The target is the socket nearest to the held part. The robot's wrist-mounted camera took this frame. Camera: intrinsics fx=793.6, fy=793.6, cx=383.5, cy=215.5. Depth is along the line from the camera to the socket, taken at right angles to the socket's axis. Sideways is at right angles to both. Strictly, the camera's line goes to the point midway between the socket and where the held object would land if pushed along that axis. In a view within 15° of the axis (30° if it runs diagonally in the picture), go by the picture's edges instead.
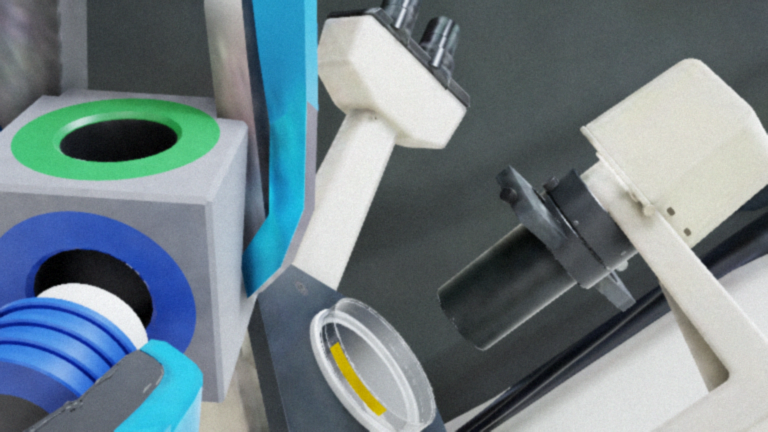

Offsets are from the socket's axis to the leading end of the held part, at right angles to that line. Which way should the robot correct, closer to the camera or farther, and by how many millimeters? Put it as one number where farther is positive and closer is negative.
+3.7 mm
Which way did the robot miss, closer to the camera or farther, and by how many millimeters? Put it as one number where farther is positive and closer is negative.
-3.7 mm
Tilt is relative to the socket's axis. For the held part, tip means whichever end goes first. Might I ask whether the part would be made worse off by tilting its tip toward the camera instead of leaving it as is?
No
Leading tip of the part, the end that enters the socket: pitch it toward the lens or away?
Toward the lens
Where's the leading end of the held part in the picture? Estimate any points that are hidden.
(88, 335)
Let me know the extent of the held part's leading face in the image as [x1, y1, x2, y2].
[27, 281, 149, 384]
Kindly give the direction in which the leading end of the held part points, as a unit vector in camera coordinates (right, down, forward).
[0.08, -0.44, 0.90]
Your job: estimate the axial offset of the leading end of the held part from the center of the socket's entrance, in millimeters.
15.3
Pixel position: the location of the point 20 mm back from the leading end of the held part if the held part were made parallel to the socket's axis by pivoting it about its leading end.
(57, 387)
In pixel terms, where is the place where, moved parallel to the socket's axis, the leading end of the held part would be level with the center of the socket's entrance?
(108, 300)
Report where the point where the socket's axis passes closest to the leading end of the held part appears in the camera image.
(69, 337)
